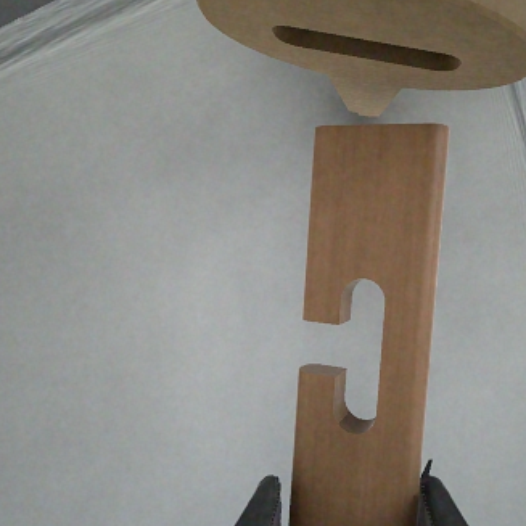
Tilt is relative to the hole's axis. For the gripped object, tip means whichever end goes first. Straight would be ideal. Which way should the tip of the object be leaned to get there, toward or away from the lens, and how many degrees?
Toward the lens, 10.2°
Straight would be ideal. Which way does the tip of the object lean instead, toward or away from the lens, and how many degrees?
Away from the lens, 10.2°
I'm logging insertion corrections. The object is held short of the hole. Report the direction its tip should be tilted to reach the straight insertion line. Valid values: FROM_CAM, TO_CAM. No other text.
TO_CAM
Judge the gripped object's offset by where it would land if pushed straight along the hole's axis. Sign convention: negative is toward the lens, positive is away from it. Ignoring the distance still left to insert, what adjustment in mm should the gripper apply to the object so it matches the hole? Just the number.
-18
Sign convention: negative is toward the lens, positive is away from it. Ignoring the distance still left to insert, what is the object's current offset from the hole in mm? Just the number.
18
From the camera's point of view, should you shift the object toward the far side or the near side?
The near side
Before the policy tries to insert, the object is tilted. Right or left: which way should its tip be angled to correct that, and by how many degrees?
Right, 6.3 degrees
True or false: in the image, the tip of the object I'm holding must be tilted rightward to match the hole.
True
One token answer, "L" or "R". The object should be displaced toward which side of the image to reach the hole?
L
